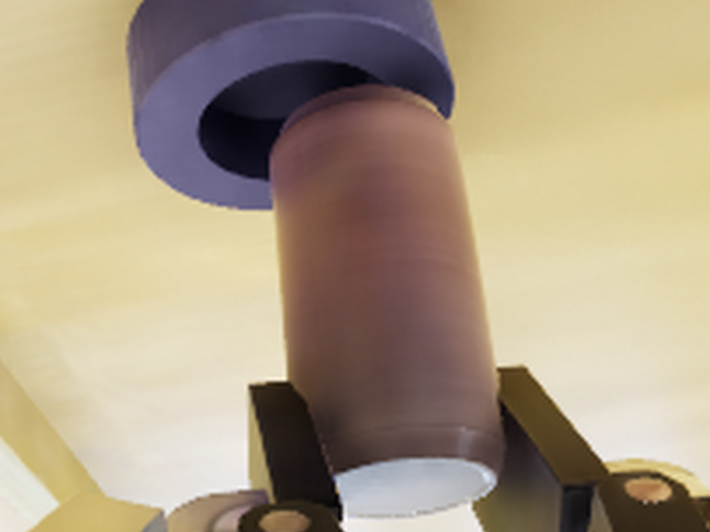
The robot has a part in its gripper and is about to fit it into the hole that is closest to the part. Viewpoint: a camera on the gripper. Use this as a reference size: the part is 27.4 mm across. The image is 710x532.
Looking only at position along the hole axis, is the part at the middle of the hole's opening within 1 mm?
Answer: yes
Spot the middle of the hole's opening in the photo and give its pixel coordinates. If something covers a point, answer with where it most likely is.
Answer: (297, 124)
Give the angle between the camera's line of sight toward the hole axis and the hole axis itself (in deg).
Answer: 54.3
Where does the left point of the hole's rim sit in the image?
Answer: (199, 144)
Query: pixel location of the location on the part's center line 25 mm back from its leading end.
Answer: (381, 286)
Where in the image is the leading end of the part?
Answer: (361, 134)
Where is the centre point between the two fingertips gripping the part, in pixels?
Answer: (386, 431)
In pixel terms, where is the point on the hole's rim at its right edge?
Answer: (395, 104)
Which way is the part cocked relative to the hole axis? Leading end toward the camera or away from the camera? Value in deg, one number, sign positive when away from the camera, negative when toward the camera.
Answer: -0.1
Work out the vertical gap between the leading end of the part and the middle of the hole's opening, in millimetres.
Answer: 1
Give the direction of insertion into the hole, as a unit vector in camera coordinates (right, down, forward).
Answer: [-0.09, -0.87, 0.49]
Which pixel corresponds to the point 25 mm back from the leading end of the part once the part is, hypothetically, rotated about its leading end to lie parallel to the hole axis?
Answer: (392, 284)
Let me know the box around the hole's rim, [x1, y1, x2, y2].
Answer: [198, 60, 395, 180]
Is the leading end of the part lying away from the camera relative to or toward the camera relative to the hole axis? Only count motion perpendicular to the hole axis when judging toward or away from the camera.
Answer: away
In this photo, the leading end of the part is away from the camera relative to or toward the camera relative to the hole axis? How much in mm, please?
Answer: 4 mm away
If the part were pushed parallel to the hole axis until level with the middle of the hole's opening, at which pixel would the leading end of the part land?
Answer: (360, 129)
